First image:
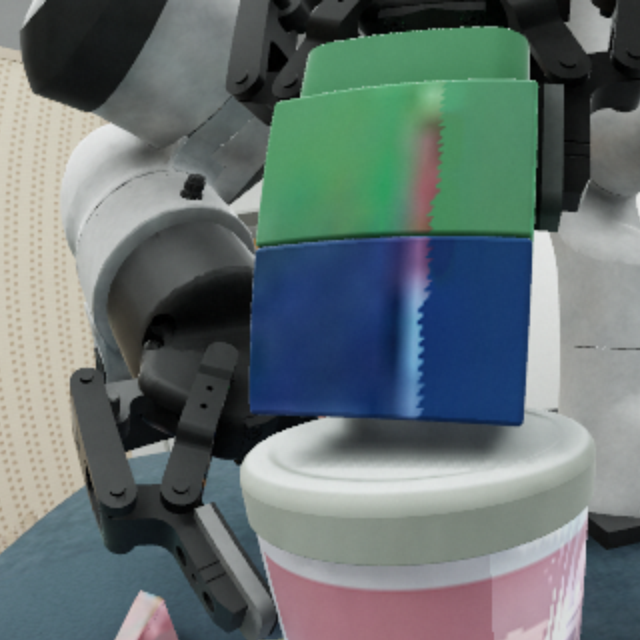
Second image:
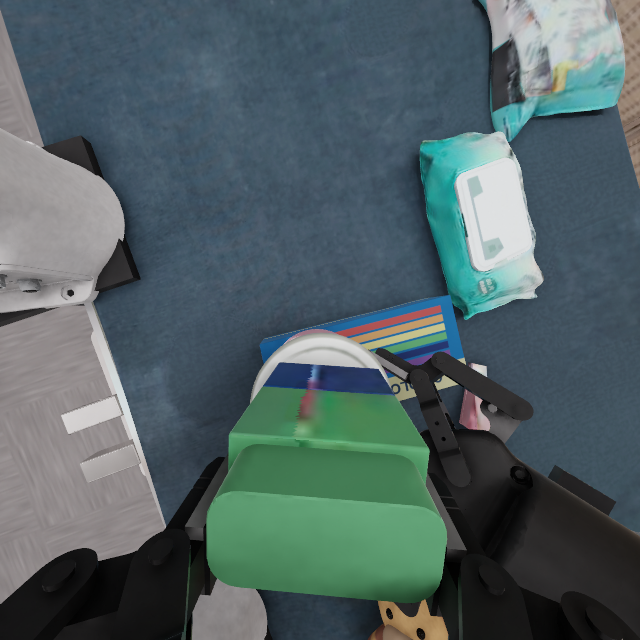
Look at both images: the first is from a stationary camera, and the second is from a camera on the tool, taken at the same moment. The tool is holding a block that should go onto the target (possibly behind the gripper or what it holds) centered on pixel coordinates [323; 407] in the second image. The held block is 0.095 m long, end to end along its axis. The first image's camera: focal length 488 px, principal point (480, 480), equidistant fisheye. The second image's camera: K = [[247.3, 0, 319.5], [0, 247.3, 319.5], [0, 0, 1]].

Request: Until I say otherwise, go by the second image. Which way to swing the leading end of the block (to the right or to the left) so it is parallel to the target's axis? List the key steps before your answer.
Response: Leading end at (325, 412)
50 mm back along its center line: (323, 470)
If it were straight, that would be at (334, 458)
The difference has a component of 12.1 px to the left
At about 2.39 px/mm, that's 12.1 / 2.39 = 5.1 mm
Its tail end leans asin(5.1 / 50) = 6° that way, so its leading end points to the right
=> left

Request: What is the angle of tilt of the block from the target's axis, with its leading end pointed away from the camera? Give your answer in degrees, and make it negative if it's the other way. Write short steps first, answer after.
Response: Leading end at (325, 412)
50 mm back along its center line: (323, 470)
If it were straight, that would be at (334, 458)
The difference has a component of 11.0 px further from the camera
At about 2.36 px/mm, that's 11.0 / 2.36 = 4.7 mm
Its tail end leans asin(4.7 / 50) = 5° that way, so its leading end points nearer to the camera
=> -5

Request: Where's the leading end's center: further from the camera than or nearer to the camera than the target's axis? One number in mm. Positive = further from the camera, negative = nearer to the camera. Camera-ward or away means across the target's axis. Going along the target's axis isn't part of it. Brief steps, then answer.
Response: The second image: leading end at (325, 412), target at (323, 407)
The first image: leading end at (408, 407), target at (414, 432)
Let g be the gap along the axis, d the offset away from the second image's camera, and s the offset to the right in the second image
s ≈ 1.1 mm
In the second image it looks 3.1 mm out along the axis: 0.35 g + 0.94 d - 0.01 s = 3.1
In the first image it looks 6.8 mm out along the axis: 0.97 g + 0.23 d = 6.8
Solving: g = 6.8 mm, d = 0.8 mm
=> +0.8

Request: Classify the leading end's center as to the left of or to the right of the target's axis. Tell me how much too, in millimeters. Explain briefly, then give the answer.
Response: Leading end at (325, 412), target at (323, 407)
Gap along the axis ≈ 6.8 mm
Pushed straight on, it lands at (324, 408)
Its miss has a component of 1.7 px to the right
Scale that way ≈ 1.55 px/mm
Offset = 1.7 / 1.55 = 1.1 mm
=> 1.1 mm right
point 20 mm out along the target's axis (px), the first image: (409, 358)
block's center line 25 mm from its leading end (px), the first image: (412, 313)
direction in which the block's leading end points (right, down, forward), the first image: [-0.05, 0.97, 0.23]
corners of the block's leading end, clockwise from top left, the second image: (278, 361), (379, 368), (370, 461), (275, 454)
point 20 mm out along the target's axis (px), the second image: (325, 420)
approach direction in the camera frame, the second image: [-0.05, -0.01, 1.00]
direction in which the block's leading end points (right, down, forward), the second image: [0.04, -0.12, 0.99]
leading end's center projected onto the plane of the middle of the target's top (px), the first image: (410, 432)
